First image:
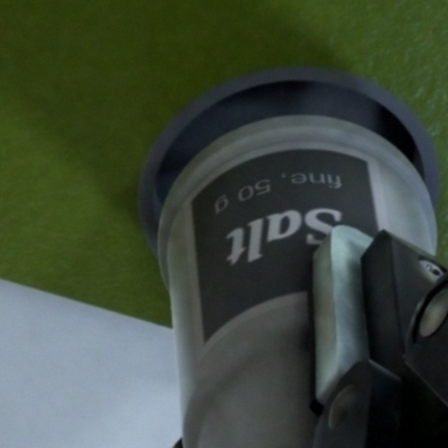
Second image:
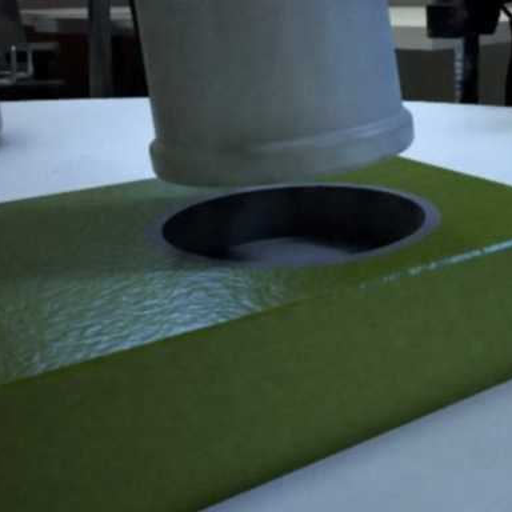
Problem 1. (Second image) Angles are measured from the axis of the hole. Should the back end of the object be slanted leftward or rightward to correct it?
It should be slanted rightward.
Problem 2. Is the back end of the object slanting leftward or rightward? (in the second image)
It slants leftward.
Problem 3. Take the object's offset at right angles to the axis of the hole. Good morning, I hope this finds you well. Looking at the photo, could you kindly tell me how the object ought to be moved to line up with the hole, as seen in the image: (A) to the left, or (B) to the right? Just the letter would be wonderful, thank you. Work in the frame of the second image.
B
